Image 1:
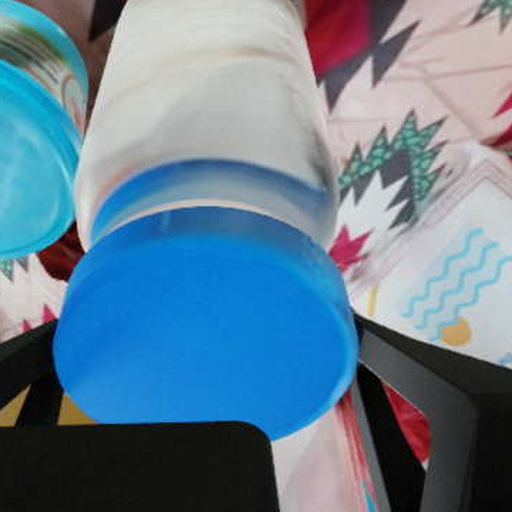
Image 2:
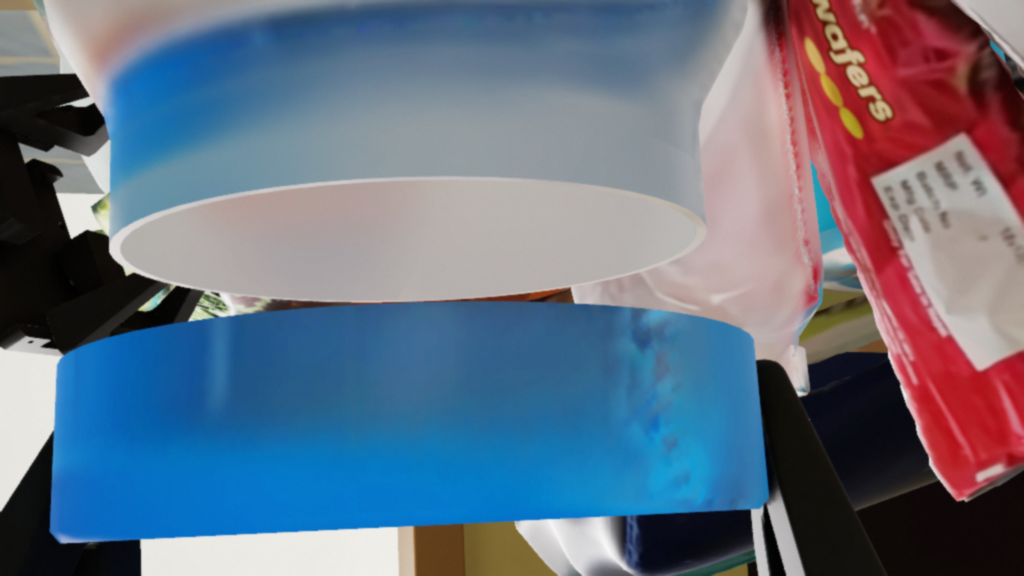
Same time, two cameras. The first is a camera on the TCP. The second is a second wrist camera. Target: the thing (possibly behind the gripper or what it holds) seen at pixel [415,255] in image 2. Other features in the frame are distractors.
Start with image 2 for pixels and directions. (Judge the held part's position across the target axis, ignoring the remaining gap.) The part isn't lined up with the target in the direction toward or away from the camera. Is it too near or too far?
Too near

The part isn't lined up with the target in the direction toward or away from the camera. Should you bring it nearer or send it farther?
Farther

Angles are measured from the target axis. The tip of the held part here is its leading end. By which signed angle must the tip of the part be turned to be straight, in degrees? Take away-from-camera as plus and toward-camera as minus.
-2°
